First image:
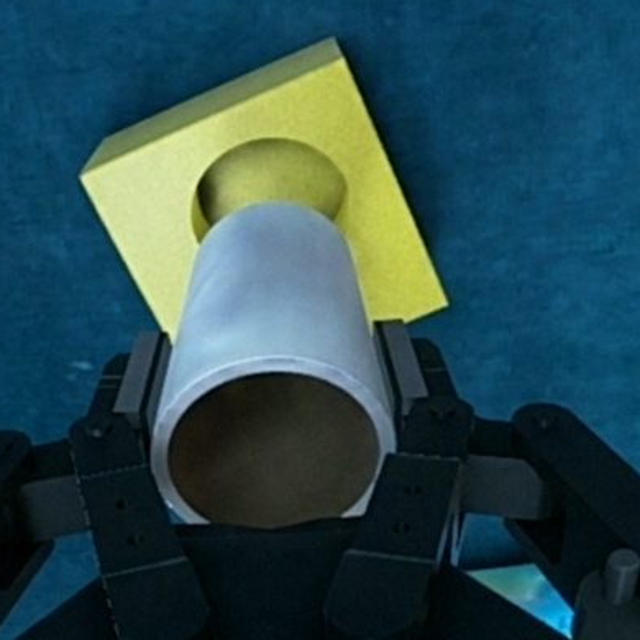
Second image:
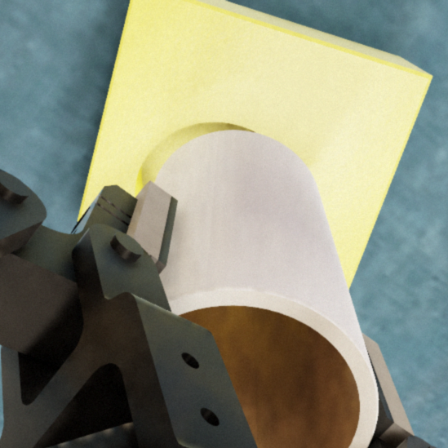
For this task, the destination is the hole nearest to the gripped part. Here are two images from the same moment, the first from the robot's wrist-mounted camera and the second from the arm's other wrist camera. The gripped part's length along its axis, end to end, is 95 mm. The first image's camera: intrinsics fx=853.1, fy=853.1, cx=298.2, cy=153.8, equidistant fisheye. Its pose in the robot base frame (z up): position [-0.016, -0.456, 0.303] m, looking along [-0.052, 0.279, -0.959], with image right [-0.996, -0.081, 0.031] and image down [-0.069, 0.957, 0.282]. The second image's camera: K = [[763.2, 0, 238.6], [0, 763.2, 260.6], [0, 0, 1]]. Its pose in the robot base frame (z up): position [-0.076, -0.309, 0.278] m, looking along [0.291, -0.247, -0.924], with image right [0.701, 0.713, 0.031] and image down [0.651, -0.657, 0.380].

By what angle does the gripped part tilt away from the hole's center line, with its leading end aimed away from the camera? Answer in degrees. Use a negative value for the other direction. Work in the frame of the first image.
2

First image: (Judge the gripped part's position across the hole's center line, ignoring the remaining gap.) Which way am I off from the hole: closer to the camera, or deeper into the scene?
Deeper into the scene.

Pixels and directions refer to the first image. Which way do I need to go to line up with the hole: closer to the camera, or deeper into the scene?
Closer to the camera.
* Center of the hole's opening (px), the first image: [270, 212]
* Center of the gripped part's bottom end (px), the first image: [272, 275]
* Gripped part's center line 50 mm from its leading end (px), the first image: [272, 353]
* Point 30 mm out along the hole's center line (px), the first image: [270, 248]
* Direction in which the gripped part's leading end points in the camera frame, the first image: [-0.03, -0.24, 0.97]
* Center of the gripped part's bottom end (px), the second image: [236, 209]
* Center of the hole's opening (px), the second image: [217, 200]
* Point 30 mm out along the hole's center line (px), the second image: [217, 232]
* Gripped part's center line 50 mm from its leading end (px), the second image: [236, 289]
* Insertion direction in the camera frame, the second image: [-0.03, -0.38, 0.92]
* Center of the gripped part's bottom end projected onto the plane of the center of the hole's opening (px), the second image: [233, 179]
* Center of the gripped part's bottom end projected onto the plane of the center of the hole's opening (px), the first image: [272, 237]
